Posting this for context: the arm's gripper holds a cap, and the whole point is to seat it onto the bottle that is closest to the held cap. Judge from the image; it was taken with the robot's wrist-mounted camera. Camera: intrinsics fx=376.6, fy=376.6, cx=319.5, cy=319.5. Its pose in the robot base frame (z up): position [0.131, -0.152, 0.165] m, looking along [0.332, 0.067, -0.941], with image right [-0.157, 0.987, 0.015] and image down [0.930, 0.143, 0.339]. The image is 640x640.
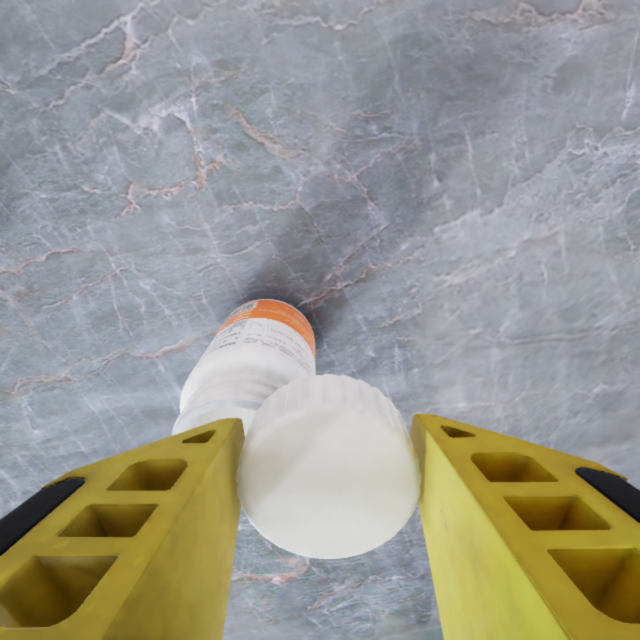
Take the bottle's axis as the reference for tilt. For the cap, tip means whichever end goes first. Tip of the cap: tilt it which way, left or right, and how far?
2° to the left
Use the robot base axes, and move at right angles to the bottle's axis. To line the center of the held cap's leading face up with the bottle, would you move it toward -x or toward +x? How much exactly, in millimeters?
9 mm +x
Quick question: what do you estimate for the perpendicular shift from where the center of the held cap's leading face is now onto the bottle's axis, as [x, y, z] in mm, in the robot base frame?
[9.1, -23.7, 0.0]
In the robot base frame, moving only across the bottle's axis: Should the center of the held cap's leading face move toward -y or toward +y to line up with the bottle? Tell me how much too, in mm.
24 mm -y
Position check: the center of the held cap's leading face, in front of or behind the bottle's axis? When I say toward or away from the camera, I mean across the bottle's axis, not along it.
in front
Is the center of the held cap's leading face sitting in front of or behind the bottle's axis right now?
in front
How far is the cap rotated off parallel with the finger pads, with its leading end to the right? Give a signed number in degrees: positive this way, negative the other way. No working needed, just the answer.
0
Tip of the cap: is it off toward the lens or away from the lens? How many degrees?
Away from the lens, 3°
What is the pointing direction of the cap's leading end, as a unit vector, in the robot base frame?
[0.06, 0.03, -1.00]
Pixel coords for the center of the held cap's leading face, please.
[327, 447]
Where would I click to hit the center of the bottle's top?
[235, 457]
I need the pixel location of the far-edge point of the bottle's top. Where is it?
[231, 508]
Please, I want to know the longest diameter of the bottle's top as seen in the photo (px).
133
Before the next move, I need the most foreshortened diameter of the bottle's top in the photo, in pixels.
108
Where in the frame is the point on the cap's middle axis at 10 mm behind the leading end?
[328, 473]
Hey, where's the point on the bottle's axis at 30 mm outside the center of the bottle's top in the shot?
[205, 561]
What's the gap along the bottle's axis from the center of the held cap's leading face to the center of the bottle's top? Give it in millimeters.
3 mm
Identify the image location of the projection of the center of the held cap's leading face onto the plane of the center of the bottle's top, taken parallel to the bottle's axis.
[327, 439]
